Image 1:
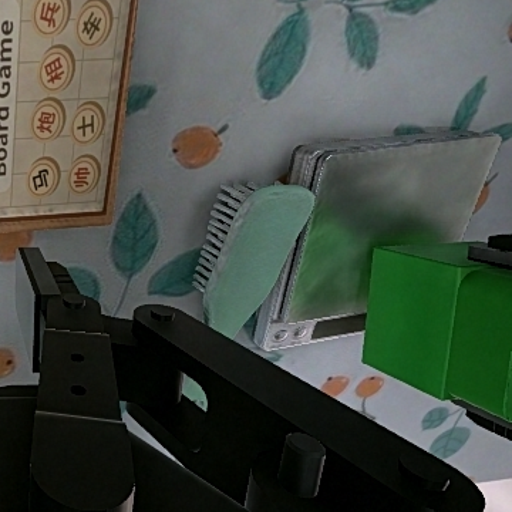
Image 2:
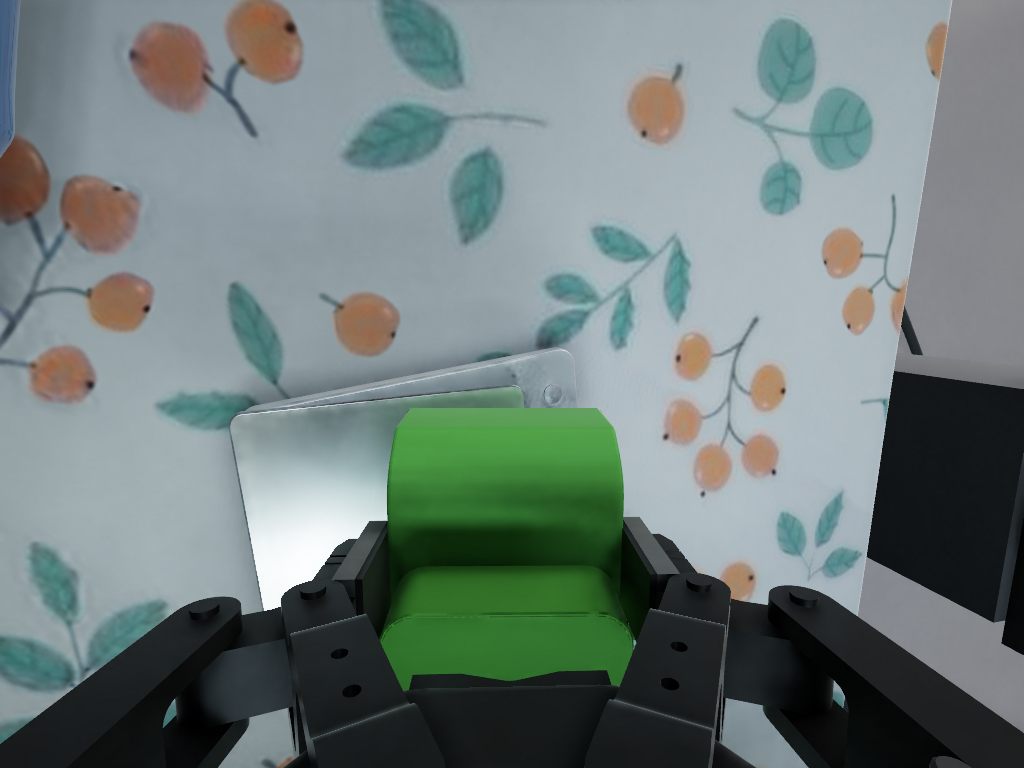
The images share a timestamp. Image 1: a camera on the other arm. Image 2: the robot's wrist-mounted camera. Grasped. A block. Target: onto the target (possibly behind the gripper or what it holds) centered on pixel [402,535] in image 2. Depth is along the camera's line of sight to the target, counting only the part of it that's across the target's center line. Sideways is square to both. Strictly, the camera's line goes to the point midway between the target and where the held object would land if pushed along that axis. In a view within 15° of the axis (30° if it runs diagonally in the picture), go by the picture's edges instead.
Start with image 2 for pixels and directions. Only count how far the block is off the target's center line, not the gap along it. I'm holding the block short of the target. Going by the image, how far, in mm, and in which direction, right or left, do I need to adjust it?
36.4 mm, left
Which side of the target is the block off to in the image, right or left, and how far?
Right, 36.4 mm
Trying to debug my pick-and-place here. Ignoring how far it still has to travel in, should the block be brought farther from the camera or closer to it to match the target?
Farther
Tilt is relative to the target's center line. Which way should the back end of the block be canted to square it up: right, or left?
It should be canted right.
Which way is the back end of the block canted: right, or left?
It's canted left.
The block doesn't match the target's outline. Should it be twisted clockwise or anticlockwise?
anticlockwise
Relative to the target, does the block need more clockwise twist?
No.
